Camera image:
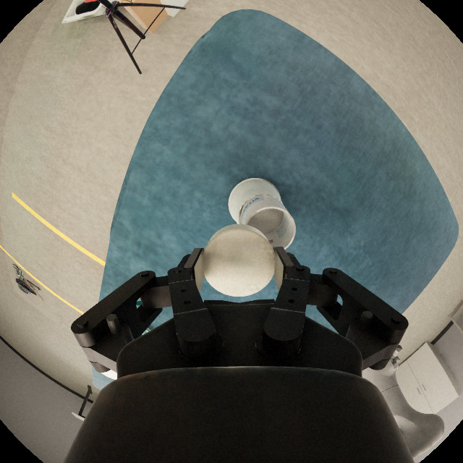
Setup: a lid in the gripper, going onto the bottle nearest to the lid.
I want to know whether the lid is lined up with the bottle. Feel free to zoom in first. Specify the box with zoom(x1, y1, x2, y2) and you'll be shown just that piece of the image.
zoom(100, 120, 300, 320)
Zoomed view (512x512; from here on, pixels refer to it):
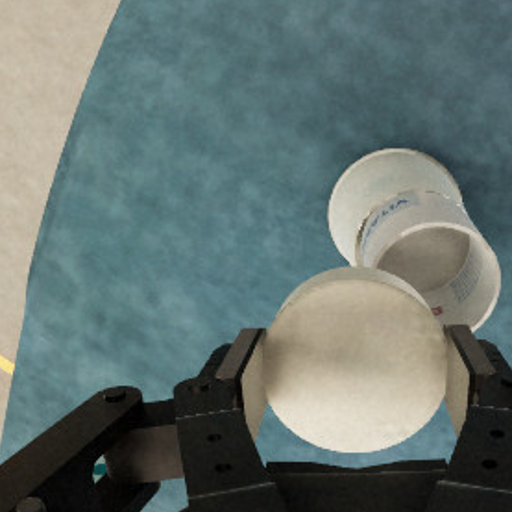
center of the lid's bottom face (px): (354, 348)
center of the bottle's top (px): (435, 287)
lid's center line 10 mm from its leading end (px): (355, 360)
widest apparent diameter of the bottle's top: 136 px
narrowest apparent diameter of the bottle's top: 122 px
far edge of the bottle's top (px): (444, 345)
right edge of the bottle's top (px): (501, 273)
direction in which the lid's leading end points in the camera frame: [0.03, -0.27, 0.96]
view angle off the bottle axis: 26°
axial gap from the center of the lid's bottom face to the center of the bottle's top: 24.6 mm
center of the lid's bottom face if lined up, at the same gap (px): (447, 320)
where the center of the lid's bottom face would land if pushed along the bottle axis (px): (353, 312)

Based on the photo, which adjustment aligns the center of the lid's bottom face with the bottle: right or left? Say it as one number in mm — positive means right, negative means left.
30.3

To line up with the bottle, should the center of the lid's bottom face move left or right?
right

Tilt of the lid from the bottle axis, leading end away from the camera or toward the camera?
away

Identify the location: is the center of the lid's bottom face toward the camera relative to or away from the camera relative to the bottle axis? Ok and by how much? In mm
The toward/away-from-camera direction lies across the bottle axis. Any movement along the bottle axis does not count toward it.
2.6 mm away

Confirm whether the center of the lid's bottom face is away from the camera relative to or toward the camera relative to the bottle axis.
away
